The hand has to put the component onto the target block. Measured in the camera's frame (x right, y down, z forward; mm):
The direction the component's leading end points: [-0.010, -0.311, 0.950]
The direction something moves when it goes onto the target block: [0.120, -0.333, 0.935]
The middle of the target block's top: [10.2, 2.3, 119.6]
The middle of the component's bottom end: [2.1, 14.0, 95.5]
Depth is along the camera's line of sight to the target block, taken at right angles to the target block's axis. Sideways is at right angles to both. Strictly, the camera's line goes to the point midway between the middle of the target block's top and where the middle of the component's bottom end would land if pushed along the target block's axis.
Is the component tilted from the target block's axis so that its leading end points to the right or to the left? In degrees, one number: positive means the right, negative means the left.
-7
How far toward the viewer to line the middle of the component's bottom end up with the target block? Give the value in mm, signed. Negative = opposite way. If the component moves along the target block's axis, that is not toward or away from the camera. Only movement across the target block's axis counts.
+4
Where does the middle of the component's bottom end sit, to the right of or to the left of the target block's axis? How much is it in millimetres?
4 mm left
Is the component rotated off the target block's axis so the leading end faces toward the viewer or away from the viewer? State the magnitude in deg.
2 degrees away
